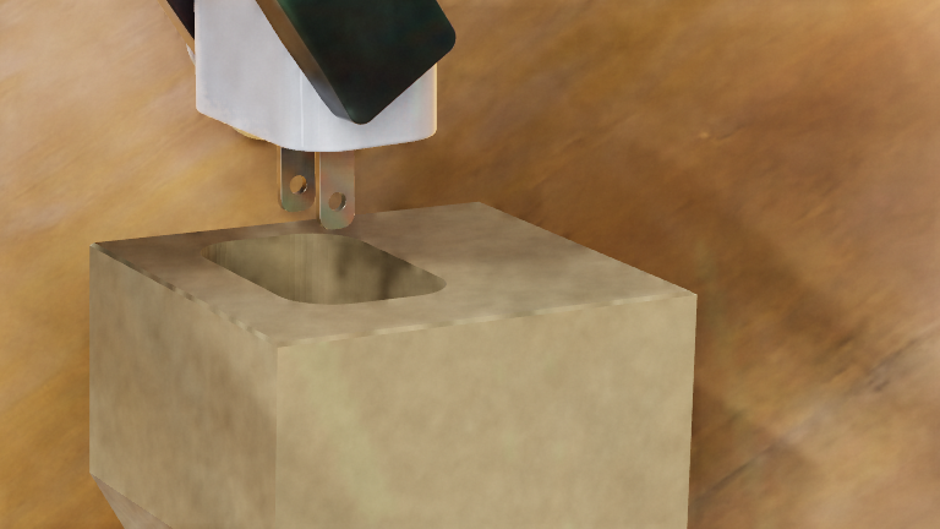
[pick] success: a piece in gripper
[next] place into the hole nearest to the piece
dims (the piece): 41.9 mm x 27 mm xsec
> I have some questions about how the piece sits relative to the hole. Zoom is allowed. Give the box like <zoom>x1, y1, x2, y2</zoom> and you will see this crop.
<zoom>50, 0, 470, 420</zoom>
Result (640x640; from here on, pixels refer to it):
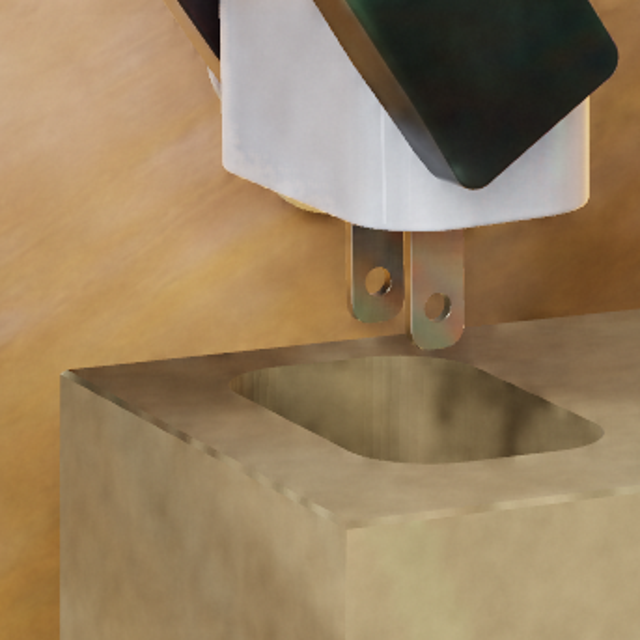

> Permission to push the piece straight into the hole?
Not yet. Shift the piece 1.1 mm to the right and 0.6 mm nearer to the camera. Then guide it straight in.

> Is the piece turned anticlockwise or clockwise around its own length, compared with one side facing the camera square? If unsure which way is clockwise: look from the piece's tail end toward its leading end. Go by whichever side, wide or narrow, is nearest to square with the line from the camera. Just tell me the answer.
anticlockwise

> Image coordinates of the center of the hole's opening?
(414, 407)

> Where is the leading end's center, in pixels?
(405, 334)

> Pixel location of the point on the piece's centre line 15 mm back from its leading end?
(403, 194)

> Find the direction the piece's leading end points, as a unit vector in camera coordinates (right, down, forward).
[0.00, 0.96, 0.27]

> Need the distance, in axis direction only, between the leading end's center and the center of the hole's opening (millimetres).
7.8 mm

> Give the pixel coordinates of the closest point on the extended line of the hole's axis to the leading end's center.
(415, 335)

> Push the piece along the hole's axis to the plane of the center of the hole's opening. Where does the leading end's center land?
(403, 406)
